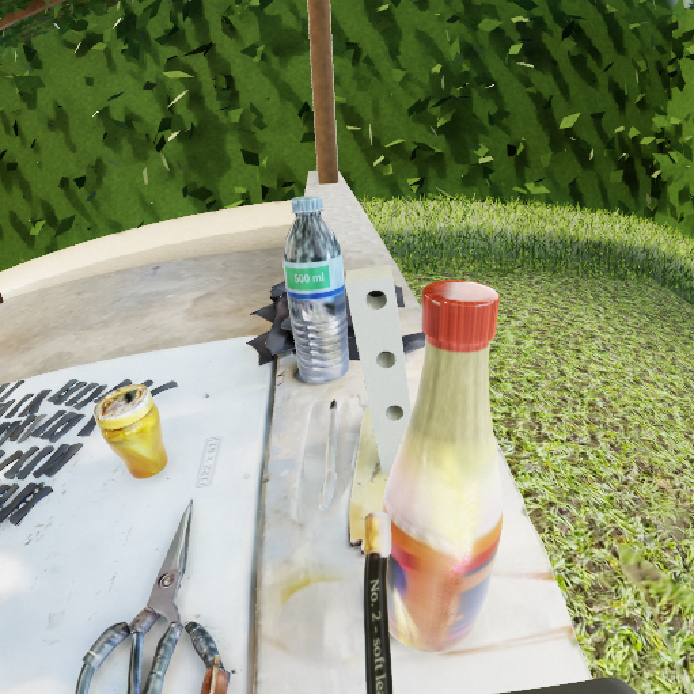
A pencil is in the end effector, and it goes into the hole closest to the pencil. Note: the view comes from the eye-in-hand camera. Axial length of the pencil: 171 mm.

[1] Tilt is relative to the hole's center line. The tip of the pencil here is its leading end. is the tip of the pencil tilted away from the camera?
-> no
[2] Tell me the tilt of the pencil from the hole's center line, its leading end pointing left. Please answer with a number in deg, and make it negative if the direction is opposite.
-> 1
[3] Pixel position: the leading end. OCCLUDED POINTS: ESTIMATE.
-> (377, 518)
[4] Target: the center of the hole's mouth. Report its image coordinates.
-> (386, 359)
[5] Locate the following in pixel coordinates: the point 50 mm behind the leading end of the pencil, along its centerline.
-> (381, 617)
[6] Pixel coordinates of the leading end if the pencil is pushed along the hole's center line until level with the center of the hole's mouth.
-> (374, 359)
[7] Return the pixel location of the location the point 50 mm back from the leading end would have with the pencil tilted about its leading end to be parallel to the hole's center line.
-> (379, 613)
